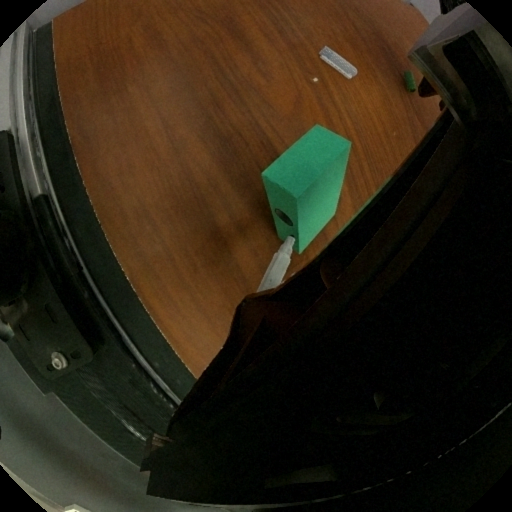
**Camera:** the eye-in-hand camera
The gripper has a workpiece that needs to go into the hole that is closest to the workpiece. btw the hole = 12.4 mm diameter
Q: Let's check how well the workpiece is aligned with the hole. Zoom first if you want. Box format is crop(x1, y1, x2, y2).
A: crop(230, 180, 350, 300)
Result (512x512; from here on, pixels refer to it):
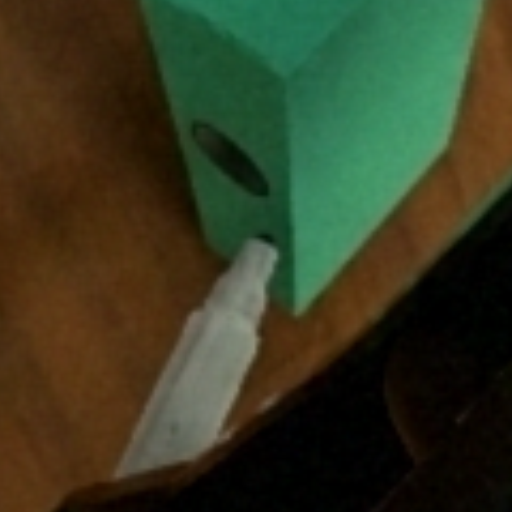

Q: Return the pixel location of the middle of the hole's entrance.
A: [229, 159]

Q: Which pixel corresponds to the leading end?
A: [267, 234]

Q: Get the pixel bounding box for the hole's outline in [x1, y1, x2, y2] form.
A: [194, 125, 265, 192]

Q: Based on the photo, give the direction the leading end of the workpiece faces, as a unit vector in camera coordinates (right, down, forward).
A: [0.43, -0.85, 0.29]

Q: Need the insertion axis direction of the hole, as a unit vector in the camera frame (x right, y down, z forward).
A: [0.68, -0.73, 0.09]

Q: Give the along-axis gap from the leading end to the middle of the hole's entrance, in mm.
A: 2.4 mm

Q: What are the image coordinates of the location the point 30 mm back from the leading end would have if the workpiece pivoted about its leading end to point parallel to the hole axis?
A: [120, 394]

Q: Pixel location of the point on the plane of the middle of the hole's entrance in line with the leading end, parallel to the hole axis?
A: [279, 222]

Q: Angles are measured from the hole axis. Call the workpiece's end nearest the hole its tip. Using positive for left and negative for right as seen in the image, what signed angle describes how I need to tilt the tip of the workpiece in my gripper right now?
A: -16°

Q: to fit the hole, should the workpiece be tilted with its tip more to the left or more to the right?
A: right

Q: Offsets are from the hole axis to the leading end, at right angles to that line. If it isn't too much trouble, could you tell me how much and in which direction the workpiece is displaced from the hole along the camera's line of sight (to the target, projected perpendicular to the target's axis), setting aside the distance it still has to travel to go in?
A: 6.0 mm away from the camera

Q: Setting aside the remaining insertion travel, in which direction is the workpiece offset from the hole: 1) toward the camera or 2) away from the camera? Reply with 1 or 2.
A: 2

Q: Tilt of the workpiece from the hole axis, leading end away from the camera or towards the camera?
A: Away

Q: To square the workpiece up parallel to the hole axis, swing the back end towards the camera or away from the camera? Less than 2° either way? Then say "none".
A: Away

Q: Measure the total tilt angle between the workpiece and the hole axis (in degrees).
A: 20°
